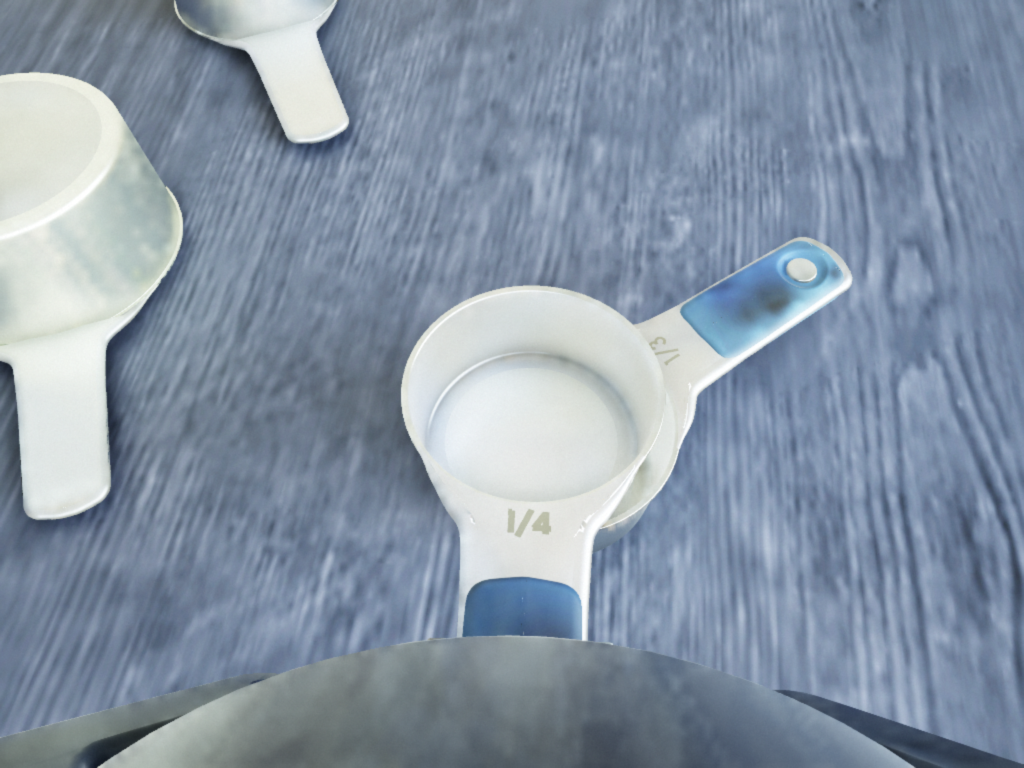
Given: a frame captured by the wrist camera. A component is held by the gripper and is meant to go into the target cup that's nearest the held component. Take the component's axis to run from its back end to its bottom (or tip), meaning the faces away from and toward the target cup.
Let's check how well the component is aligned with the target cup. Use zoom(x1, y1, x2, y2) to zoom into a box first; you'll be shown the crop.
zoom(300, 280, 760, 740)
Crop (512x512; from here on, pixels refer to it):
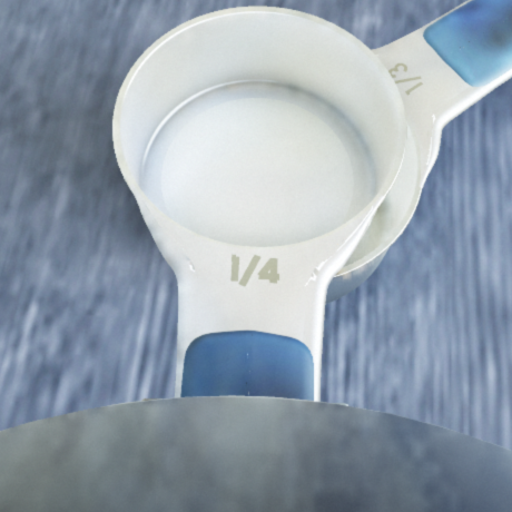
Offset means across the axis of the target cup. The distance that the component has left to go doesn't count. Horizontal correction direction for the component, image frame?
right
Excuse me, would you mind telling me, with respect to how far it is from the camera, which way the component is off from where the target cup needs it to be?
Too near the camera
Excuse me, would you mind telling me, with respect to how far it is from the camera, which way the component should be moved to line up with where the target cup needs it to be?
Farther from the camera
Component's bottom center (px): (257, 179)
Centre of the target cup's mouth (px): (288, 156)
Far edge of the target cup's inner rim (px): (290, 51)
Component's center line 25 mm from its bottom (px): (259, 119)
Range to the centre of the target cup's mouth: 23.7 cm
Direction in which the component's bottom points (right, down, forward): [0.00, 0.55, 0.84]
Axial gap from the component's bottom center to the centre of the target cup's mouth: 11.4 mm
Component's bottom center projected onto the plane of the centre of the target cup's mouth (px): (257, 201)
